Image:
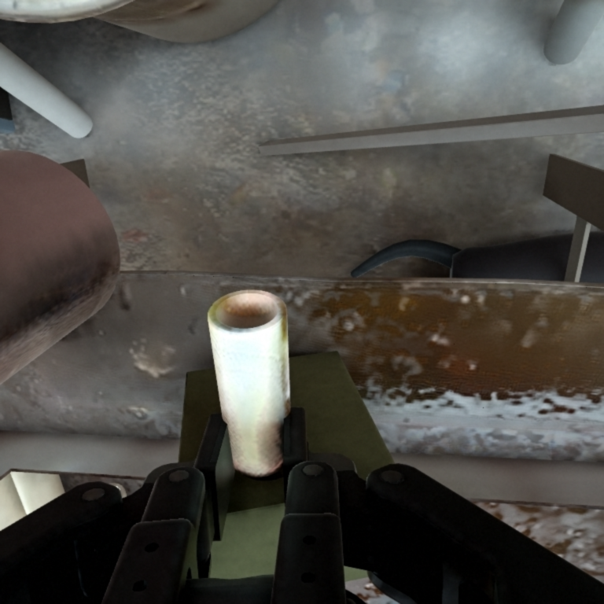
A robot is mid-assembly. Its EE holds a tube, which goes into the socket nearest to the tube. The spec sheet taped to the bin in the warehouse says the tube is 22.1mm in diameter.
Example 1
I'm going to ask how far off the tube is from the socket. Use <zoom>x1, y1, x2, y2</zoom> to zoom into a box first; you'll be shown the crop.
<zoom>100, 190, 420, 510</zoom>
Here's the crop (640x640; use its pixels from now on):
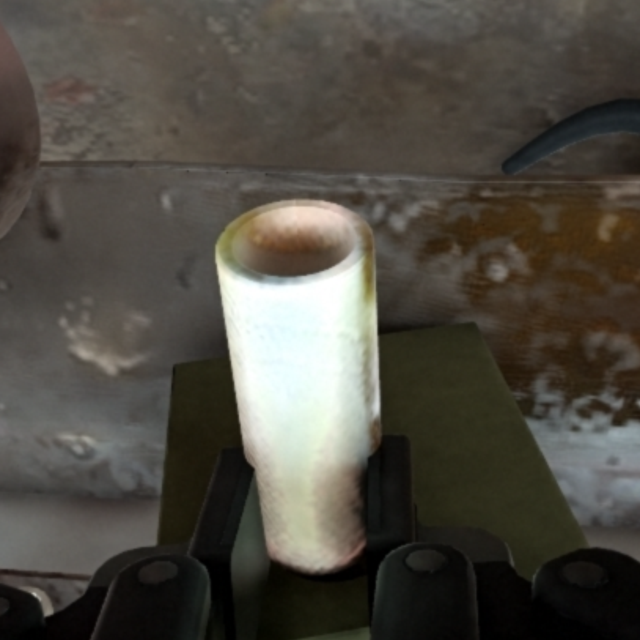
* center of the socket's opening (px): [338, 532]
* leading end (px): [320, 522]
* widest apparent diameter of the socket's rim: 136 px
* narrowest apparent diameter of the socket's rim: 91 px
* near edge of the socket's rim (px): [344, 581]
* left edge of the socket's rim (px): [270, 543]
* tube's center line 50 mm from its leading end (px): [299, 294]
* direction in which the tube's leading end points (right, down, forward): [0.01, 0.83, 0.55]
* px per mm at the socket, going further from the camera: 3.8
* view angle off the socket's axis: 50°
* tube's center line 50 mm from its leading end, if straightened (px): [288, 261]
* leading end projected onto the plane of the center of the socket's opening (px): [322, 536]
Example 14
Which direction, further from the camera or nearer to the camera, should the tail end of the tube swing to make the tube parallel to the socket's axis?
further
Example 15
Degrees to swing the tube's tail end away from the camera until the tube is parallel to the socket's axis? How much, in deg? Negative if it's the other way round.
11
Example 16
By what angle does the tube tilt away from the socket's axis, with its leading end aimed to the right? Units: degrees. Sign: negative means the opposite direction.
-1
